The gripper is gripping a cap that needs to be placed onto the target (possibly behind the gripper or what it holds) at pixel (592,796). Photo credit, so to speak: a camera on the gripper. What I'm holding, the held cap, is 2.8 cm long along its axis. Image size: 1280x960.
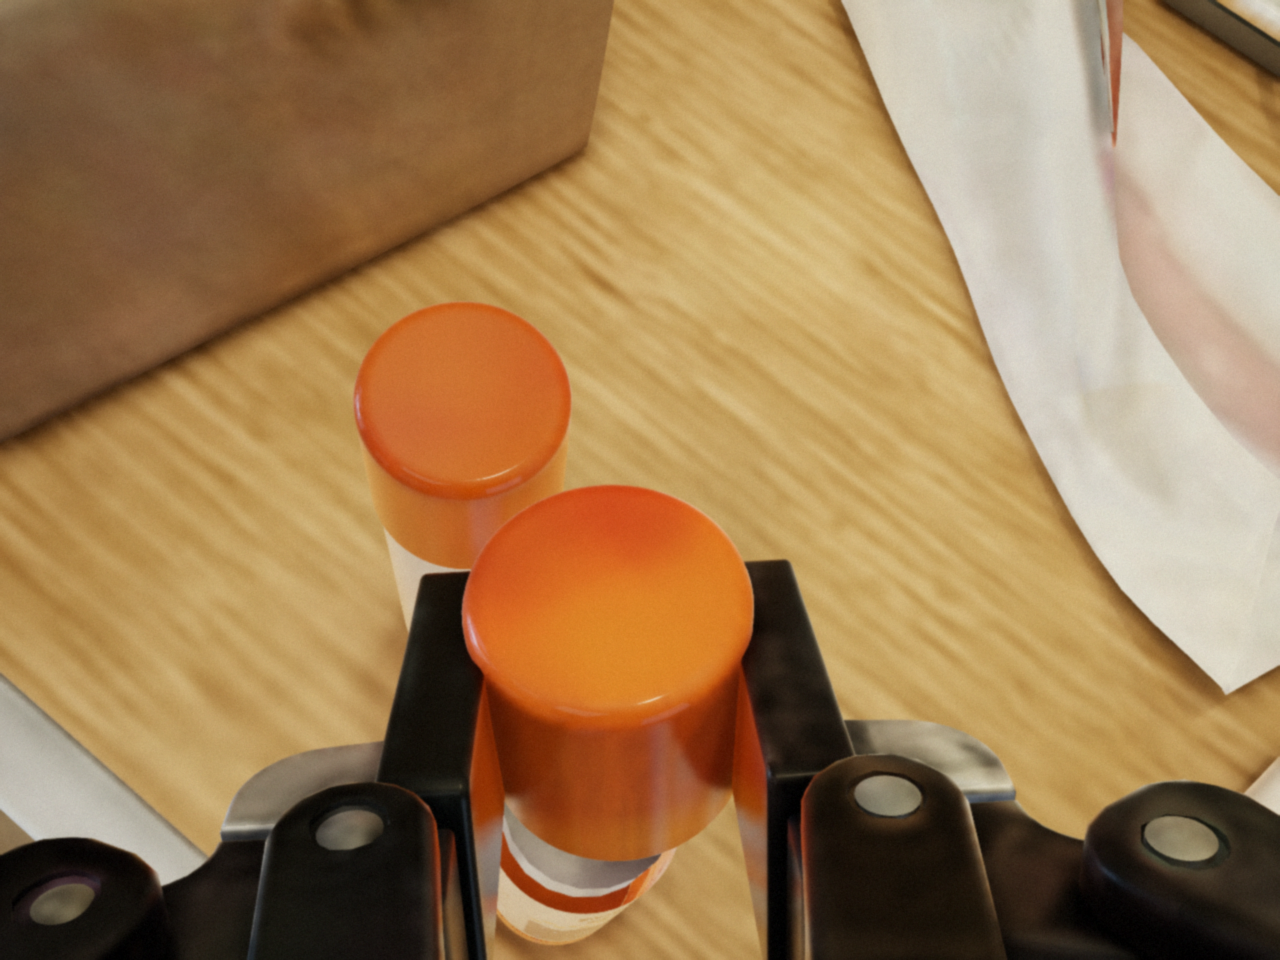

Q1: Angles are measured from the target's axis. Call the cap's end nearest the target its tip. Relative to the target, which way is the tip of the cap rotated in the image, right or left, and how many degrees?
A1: Right, 6.5 degrees
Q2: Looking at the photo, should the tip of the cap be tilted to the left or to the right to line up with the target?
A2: To the left.
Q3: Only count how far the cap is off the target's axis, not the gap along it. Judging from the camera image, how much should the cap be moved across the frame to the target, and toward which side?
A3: 1 mm toward the left
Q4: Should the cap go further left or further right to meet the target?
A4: left
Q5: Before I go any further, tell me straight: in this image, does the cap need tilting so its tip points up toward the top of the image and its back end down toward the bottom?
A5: Yes
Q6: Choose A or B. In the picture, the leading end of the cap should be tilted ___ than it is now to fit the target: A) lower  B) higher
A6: B
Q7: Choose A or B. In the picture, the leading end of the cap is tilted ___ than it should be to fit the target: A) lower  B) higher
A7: A
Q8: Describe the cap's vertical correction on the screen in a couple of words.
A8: Move it down
